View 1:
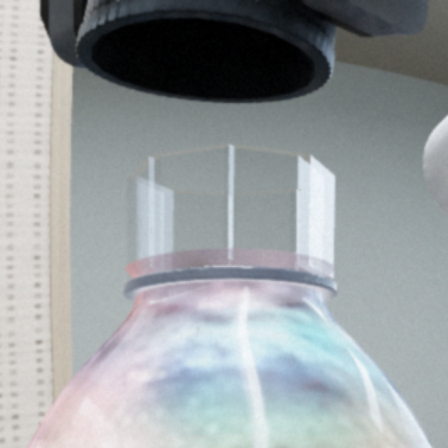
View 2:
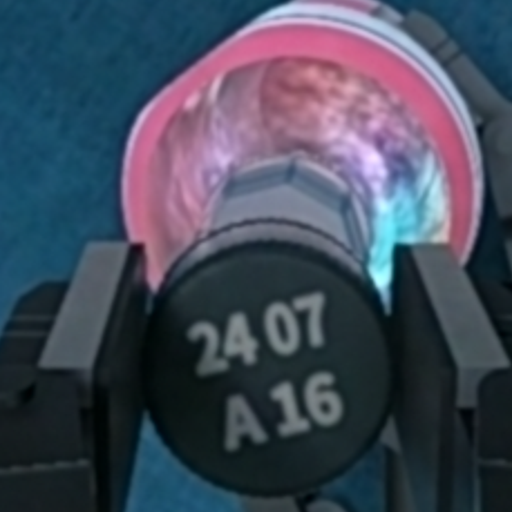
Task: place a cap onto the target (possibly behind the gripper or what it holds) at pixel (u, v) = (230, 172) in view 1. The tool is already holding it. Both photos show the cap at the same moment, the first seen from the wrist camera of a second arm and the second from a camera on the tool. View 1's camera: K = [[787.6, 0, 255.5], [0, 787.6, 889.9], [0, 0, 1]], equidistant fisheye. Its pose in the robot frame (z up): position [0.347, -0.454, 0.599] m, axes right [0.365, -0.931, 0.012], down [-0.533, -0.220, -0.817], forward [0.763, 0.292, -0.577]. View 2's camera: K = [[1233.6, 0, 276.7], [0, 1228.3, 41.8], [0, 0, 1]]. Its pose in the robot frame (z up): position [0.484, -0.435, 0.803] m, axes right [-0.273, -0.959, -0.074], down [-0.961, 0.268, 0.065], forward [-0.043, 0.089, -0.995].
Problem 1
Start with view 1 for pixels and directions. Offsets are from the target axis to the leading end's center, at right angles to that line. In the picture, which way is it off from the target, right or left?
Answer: left

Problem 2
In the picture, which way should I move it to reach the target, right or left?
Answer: right

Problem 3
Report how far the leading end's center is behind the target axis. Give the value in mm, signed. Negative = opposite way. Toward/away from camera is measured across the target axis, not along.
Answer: -4.2

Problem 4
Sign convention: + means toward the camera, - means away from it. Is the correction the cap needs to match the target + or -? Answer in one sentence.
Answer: The correction is -.

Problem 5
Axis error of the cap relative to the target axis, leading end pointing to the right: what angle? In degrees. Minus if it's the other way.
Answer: -6.9

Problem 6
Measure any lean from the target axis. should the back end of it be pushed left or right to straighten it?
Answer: left

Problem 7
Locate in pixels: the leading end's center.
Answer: x=203, y=62

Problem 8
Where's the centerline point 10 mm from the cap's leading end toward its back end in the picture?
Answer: x=214, y=2

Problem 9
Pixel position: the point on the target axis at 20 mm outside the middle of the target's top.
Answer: x=232, y=47

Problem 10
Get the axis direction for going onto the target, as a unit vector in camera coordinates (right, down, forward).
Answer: [-0.01, 0.82, 0.58]

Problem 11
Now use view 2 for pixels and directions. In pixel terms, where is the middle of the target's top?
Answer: x=276, y=264

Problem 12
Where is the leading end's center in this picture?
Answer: x=267, y=335

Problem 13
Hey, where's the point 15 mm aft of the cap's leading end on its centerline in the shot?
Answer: x=269, y=364

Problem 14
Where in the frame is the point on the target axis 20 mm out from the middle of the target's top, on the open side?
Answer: x=264, y=303

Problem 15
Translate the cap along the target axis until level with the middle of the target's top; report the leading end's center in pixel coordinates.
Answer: x=276, y=302

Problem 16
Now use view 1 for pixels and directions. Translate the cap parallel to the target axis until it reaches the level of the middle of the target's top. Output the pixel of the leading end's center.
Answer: x=201, y=164
